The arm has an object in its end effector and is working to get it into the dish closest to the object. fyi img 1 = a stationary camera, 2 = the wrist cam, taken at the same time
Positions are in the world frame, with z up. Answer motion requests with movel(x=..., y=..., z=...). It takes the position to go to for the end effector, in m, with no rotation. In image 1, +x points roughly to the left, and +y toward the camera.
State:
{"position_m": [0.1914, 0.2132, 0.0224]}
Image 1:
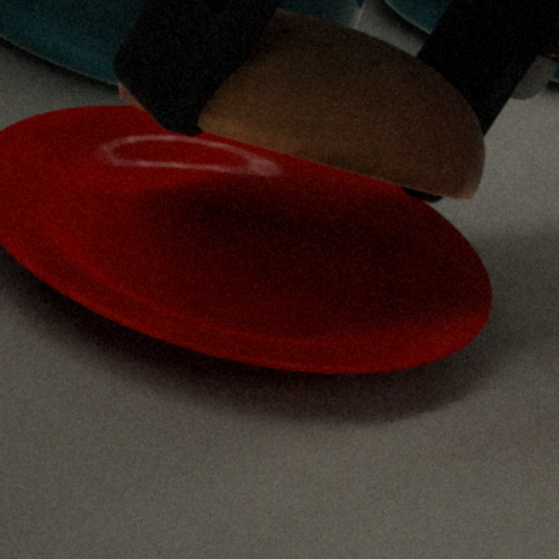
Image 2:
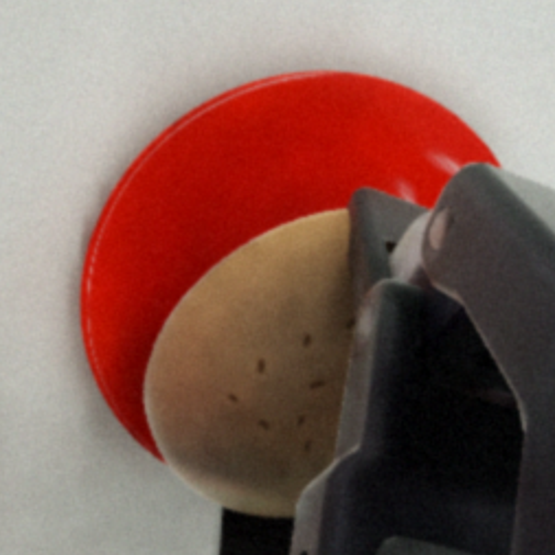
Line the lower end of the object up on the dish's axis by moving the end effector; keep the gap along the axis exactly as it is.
movel(x=0.1954, y=0.2127, z=0.0224)

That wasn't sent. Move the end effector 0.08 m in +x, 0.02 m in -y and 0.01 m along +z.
movel(x=0.2714, y=0.1932, z=0.0324)
